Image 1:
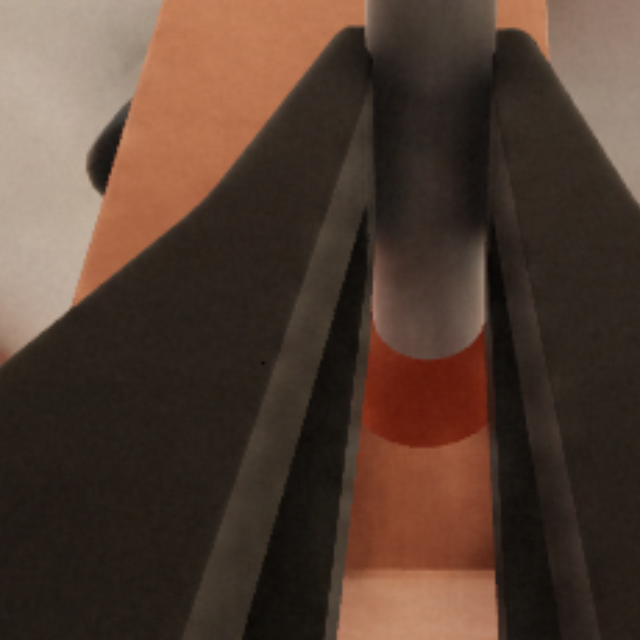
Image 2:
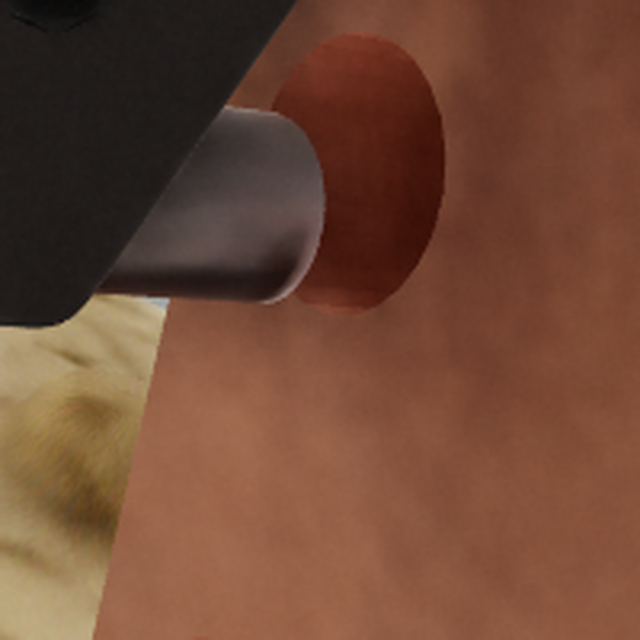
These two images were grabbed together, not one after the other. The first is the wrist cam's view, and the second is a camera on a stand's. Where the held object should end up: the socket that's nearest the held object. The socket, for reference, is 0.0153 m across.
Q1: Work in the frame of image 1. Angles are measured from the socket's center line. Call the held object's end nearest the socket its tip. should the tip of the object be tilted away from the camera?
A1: yes

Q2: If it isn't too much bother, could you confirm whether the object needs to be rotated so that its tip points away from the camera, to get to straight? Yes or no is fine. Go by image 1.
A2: Yes

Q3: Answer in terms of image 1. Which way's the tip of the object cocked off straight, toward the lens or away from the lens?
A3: Toward

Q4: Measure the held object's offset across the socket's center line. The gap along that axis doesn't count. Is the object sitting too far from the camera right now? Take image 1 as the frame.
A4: Yes
